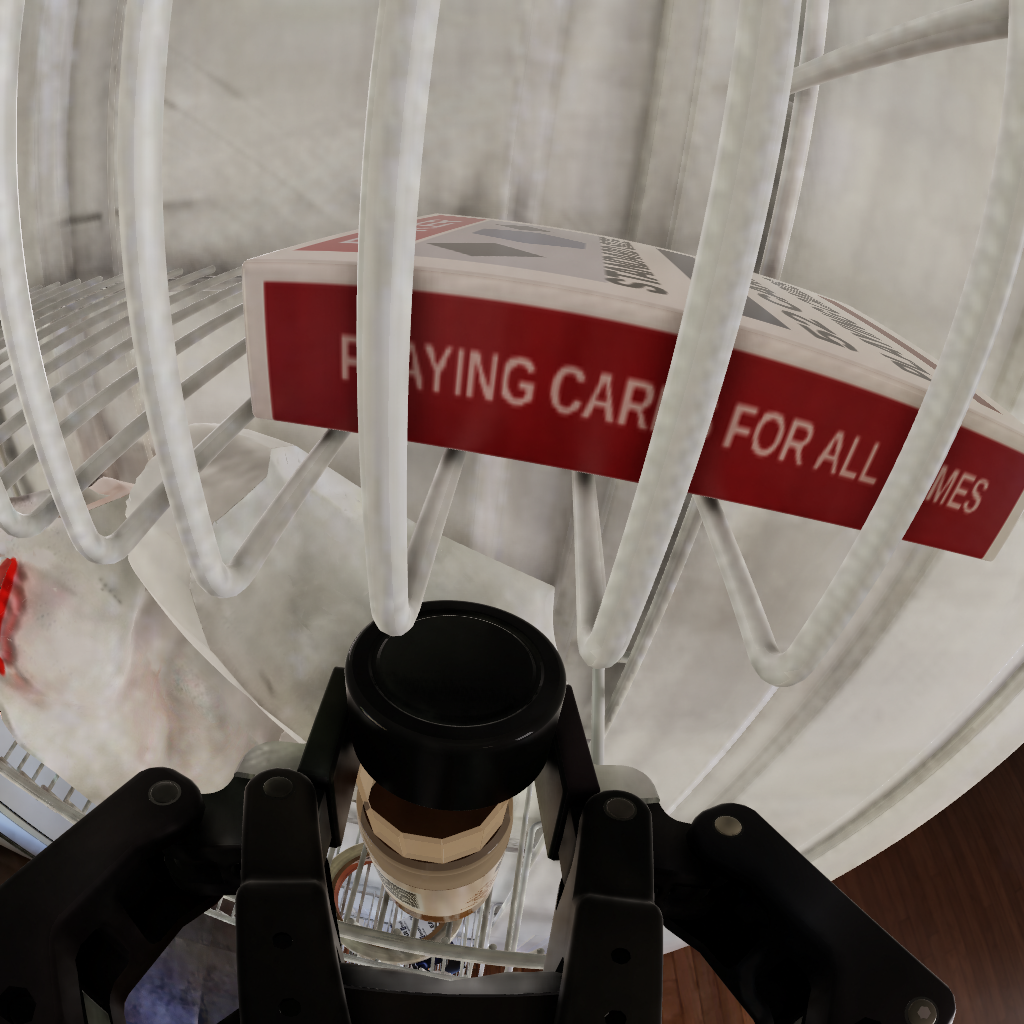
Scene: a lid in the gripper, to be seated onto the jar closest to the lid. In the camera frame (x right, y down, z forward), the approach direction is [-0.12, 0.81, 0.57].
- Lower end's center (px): [451, 728]
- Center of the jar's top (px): [433, 771]
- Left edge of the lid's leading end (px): [352, 720]
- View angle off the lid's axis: 41°
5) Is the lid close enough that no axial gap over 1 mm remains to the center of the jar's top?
No
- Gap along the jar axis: 15.9 mm
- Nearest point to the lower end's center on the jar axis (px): [433, 740]
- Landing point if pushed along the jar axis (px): [449, 760]
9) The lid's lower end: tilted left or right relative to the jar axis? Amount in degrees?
1° left
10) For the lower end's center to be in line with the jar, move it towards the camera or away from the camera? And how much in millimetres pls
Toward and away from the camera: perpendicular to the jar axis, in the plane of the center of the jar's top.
3.3 mm towards
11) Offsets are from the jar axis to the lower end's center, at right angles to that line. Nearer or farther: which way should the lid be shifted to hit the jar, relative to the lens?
Nearer
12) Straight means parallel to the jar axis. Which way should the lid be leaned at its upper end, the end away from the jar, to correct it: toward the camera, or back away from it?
Toward the camera
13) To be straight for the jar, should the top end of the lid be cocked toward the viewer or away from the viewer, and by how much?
Toward the viewer, 10°
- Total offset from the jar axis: 5.0 mm
